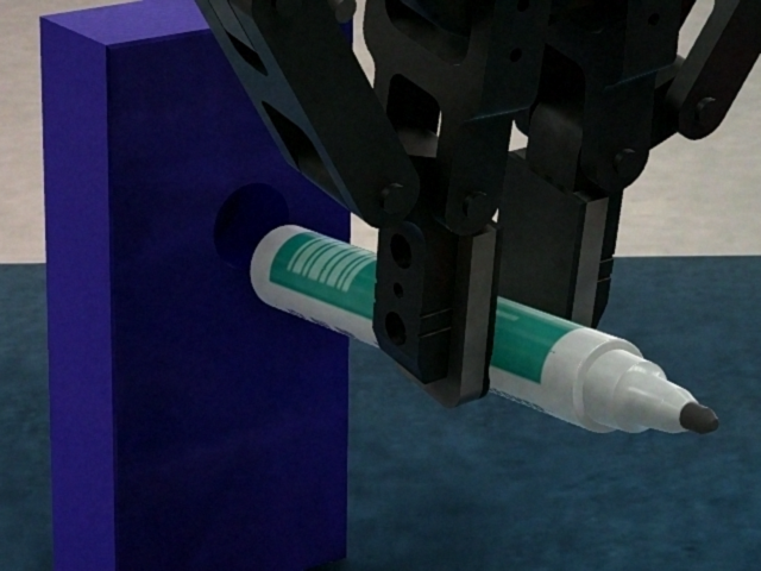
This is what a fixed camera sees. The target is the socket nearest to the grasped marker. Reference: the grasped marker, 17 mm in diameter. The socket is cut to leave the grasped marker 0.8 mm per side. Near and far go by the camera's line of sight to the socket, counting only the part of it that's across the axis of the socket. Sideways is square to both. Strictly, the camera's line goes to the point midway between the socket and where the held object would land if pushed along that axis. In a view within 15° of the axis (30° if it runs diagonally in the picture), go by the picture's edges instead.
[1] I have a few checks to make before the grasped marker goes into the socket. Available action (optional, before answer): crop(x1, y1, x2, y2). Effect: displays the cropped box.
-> crop(170, 120, 420, 370)
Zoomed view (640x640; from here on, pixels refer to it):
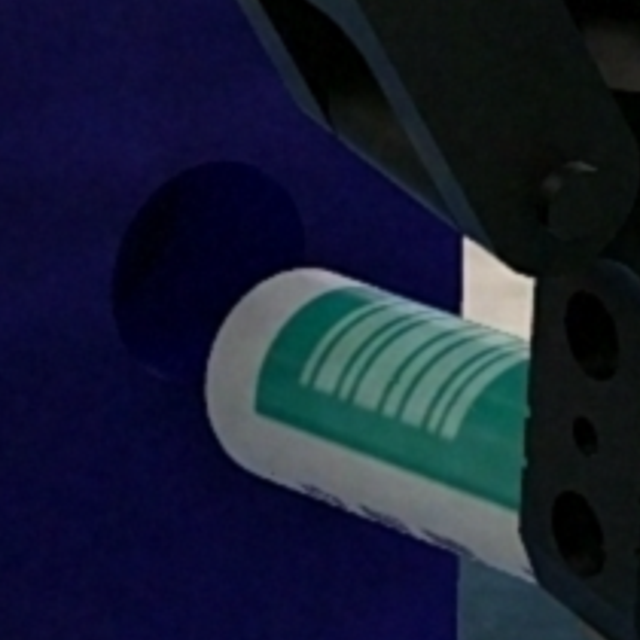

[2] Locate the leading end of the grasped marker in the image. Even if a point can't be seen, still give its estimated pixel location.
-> (294, 373)

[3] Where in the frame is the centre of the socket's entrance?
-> (209, 272)

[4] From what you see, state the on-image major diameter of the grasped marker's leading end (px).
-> 216 px

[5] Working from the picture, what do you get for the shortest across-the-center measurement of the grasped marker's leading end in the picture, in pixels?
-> 176 px

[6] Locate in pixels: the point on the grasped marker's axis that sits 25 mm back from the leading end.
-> (472, 439)

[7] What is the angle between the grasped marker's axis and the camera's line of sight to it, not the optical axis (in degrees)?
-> 35 degrees

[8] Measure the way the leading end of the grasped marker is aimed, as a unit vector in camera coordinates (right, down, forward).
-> [-0.57, -0.21, 0.80]

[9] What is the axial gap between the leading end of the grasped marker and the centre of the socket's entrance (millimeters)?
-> 12.1 mm

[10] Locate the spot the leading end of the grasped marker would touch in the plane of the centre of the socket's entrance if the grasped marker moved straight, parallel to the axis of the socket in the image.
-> (210, 331)

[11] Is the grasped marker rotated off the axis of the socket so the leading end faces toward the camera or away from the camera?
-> Away

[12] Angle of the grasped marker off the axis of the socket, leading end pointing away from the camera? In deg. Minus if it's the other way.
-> 3

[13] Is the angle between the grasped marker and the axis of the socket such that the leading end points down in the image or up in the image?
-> Down

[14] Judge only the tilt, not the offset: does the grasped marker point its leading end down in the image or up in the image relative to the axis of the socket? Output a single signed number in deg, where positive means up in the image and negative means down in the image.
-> -4

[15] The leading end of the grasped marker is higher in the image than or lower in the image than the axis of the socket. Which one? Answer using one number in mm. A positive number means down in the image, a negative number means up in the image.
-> 4.2

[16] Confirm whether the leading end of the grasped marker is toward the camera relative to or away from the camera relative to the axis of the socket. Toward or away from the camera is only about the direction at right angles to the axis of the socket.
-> Away

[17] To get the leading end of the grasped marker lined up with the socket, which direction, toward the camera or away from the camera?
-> Toward
